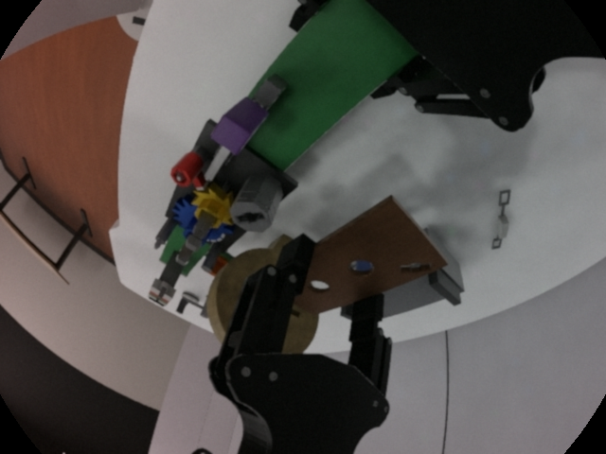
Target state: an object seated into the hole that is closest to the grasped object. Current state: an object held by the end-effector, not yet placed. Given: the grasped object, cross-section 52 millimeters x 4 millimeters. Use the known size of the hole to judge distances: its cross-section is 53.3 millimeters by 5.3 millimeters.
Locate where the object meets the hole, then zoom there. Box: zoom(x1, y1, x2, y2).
zoom(150, 120, 430, 400)
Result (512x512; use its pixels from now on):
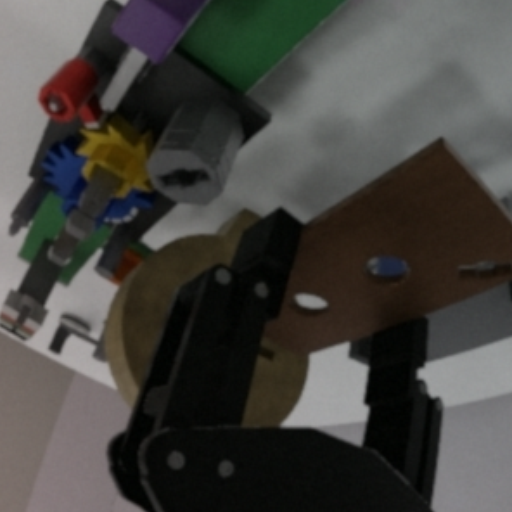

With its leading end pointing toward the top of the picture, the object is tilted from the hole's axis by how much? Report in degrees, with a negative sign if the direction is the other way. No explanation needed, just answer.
-1

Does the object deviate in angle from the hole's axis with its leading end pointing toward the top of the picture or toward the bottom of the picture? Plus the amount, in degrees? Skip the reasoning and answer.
down, 1°

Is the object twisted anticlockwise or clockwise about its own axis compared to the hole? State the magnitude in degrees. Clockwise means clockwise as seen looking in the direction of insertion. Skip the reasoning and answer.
clockwise, 4°

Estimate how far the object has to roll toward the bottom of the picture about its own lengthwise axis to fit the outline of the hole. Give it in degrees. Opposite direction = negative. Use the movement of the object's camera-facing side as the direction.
4

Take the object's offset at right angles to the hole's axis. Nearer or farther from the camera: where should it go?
farther

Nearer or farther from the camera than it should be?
nearer

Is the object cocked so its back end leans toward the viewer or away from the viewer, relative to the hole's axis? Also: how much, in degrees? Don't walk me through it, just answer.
away, 1°
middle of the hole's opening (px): (227, 335)
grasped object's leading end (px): (252, 325)
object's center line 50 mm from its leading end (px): (346, 285)
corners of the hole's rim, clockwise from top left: (178, 304), (275, 351), (272, 361), (175, 315)
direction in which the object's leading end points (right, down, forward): [-0.62, 0.45, 0.64]
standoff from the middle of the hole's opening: 29.4 mm
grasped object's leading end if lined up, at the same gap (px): (266, 321)
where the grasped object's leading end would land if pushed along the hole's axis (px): (214, 339)
